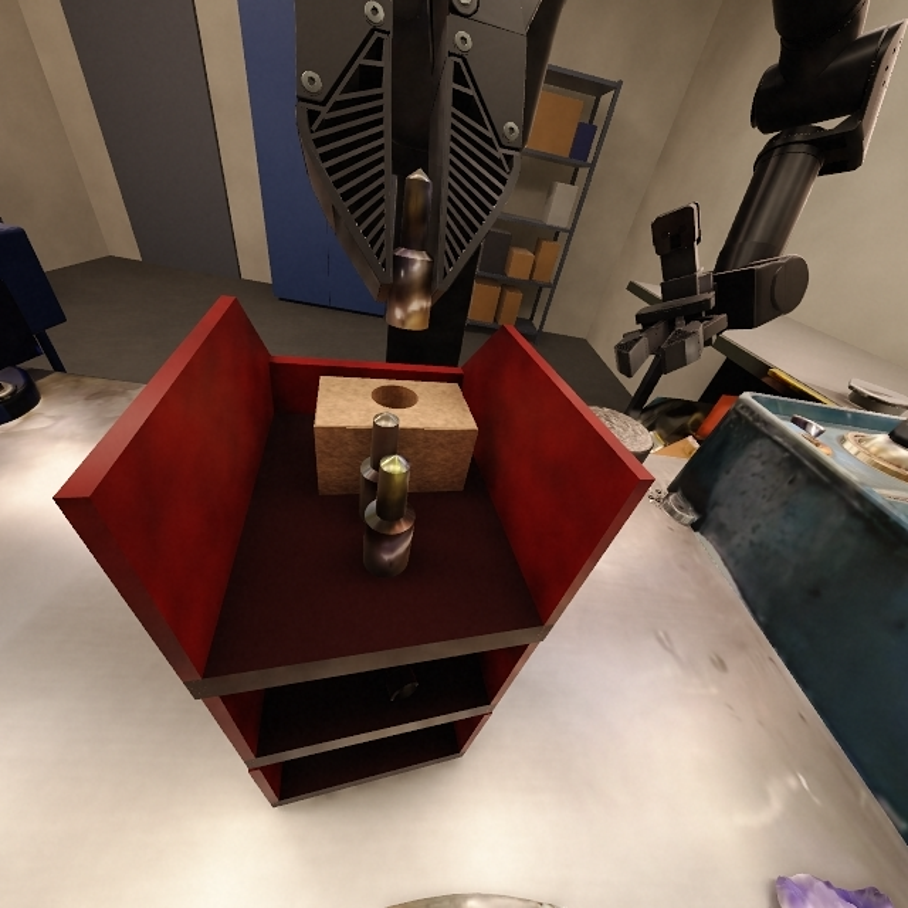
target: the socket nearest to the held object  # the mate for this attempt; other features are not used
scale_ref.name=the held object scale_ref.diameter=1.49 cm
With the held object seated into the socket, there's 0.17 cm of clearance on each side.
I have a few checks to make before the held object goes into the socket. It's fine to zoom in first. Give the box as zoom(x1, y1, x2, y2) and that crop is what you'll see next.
zoom(260, 130, 610, 480)
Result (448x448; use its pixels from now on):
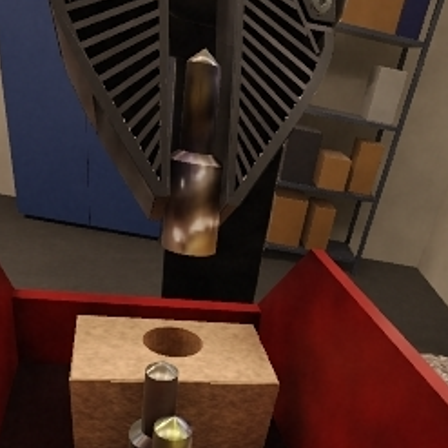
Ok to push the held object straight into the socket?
Not yet. Tilt the held object's back end 6° closer to the camera, pivoting on its lower end. Move the held object 2.1 mm left and 4.8 mm closer to the camera. Then slide it straight in.
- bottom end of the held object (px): [188, 248]
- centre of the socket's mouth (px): [173, 341]
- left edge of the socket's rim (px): [142, 337]
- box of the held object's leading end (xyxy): [162, 240, 215, 256]
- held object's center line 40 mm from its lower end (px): [203, 73]
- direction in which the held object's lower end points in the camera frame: [-0.15, 0.83, 0.53]
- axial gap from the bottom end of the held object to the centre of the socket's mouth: 27.4 mm
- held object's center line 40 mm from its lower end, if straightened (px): [205, 73]
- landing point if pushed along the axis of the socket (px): [180, 334]
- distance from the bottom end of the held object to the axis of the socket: 5.2 mm
